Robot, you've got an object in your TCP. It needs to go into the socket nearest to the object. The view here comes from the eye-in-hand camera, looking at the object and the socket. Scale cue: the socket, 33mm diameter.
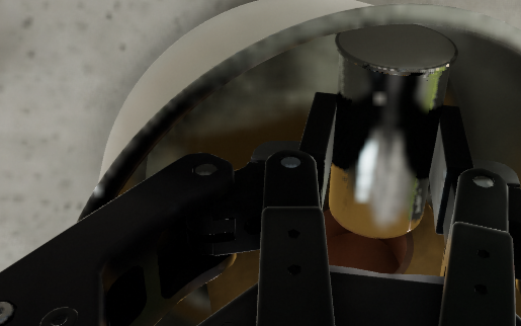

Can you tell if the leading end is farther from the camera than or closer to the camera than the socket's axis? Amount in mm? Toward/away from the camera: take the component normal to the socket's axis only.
8 mm farther

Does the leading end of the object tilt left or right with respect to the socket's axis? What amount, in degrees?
0°

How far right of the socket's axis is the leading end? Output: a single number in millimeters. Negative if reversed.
5

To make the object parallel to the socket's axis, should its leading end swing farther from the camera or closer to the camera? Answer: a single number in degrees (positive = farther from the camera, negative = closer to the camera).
12

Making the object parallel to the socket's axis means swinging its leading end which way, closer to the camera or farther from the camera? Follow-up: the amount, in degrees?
12° farther
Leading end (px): [376, 206]
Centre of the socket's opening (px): [357, 241]
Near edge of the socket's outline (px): [352, 285]
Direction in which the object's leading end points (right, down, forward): [-0.09, 0.87, 0.49]
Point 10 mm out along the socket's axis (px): [359, 223]

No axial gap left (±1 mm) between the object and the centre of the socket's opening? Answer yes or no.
No
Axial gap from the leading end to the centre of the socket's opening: 9 mm
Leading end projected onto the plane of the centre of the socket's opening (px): [374, 222]
